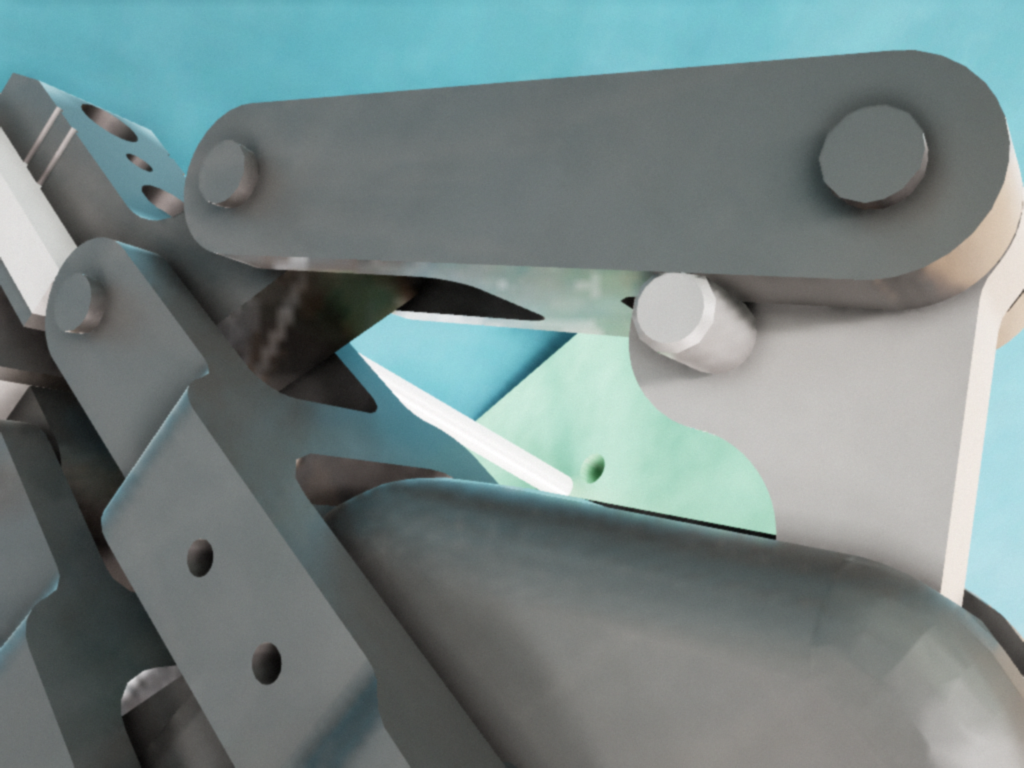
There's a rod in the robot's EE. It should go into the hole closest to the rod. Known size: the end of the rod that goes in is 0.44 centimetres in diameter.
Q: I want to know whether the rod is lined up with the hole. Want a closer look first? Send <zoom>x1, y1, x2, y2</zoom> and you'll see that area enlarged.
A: <zoom>460, 400, 700, 640</zoom>
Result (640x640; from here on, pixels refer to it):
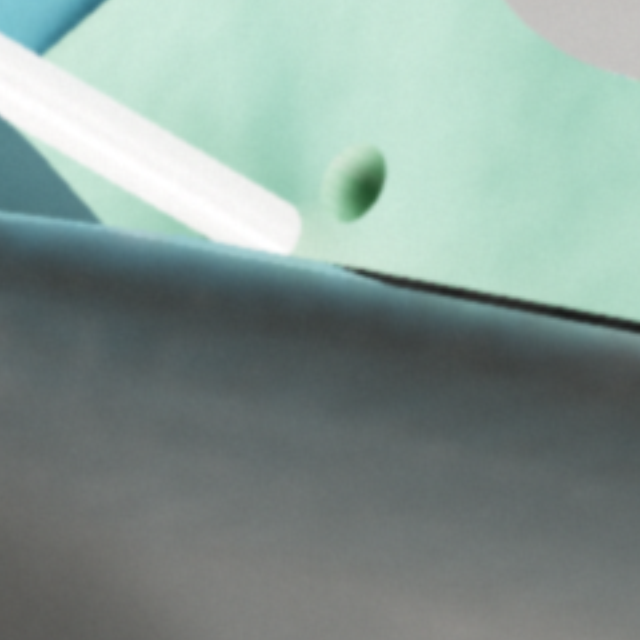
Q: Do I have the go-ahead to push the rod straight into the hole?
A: Not yet. Swing the rod's tail end 3° toward the bottom of the picture and 7° toward the viewer, pivoting on its leading end. Shift the rod 5.2 mm toward the top of the picture and 3.1 mm toward the viewer. Then push it straight in.
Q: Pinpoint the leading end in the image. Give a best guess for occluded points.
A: (281, 239)
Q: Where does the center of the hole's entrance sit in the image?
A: (352, 182)
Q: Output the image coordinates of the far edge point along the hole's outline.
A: (326, 169)
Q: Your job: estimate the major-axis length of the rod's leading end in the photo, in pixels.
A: 69 px
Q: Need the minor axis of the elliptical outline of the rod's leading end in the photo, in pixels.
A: 39 px
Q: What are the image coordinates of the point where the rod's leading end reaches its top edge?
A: (299, 209)
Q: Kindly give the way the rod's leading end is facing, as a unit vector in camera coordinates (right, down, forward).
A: [0.74, 0.47, 0.48]
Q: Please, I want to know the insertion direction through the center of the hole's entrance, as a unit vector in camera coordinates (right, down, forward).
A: [0.70, 0.40, 0.59]
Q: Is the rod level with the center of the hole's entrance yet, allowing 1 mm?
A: yes
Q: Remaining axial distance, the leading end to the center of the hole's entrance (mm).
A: 0.3 mm
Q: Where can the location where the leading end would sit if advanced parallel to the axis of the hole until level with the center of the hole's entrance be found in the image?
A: (284, 241)
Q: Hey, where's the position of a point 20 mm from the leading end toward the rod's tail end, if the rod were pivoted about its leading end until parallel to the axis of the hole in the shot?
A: (53, 123)
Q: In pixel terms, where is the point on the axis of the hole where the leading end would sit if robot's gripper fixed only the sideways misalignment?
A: (349, 180)
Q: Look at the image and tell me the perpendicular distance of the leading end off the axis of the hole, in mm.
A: 6.1 mm
